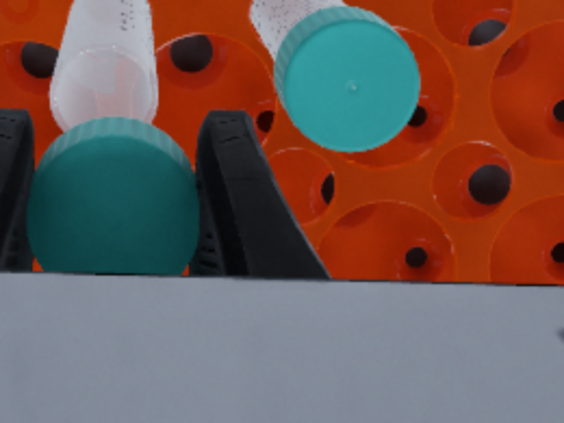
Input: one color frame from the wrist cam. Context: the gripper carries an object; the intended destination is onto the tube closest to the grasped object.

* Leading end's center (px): (114, 198)
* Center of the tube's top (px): (103, 96)
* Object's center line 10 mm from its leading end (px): (113, 221)
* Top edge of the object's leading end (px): (114, 115)
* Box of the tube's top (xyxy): [49, 42, 158, 149]
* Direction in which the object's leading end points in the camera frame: [0.00, -0.10, 1.00]
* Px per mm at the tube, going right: 6.5

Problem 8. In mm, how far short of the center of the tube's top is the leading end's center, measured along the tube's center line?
Unclear when looking along the axis: about 22 to 43 mm. A look from the side would settle it.
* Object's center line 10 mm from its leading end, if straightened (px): (113, 226)
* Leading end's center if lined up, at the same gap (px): (98, 161)

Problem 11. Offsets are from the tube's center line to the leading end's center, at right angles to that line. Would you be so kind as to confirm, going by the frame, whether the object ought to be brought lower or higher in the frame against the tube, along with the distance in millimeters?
Higher, 4.9 mm

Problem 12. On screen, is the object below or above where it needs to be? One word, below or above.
below

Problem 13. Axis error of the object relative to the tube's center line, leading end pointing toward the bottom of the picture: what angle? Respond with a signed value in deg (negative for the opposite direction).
3

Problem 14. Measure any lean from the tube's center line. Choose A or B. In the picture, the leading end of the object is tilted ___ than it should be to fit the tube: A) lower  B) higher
A
